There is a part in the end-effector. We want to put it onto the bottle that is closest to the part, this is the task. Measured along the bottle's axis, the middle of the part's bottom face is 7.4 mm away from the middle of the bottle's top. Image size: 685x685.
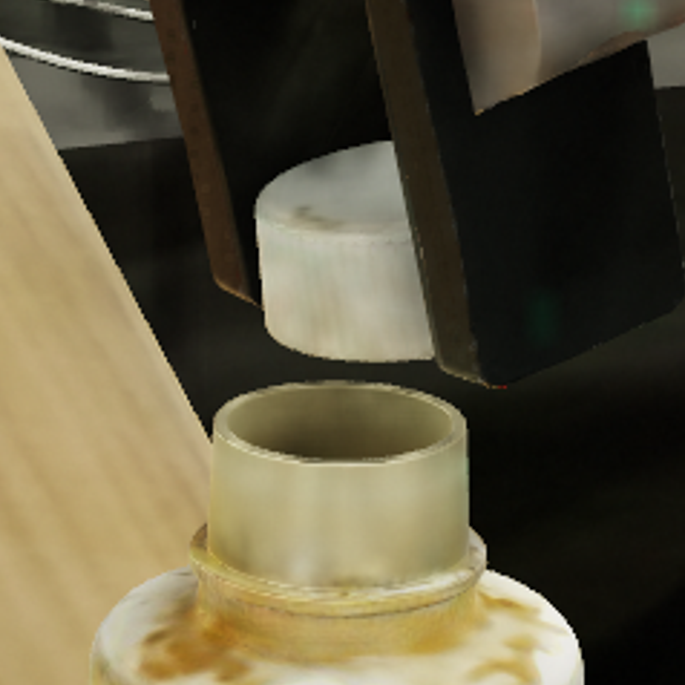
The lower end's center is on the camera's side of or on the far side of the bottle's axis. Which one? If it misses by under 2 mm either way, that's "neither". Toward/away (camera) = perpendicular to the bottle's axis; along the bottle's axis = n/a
Far side
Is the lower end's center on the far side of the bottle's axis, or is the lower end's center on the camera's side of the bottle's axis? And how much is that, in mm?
8.1 mm to the far side
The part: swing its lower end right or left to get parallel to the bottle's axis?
Left
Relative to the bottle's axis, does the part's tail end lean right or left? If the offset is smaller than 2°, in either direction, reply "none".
Left
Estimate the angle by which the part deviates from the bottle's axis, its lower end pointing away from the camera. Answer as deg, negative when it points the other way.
+1
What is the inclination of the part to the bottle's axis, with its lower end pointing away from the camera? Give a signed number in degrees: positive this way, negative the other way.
+1
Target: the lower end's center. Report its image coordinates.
(424, 308)
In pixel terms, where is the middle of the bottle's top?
(339, 420)
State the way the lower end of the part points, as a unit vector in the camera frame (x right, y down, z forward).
[0.14, 0.92, 0.36]
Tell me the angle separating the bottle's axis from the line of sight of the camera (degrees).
71
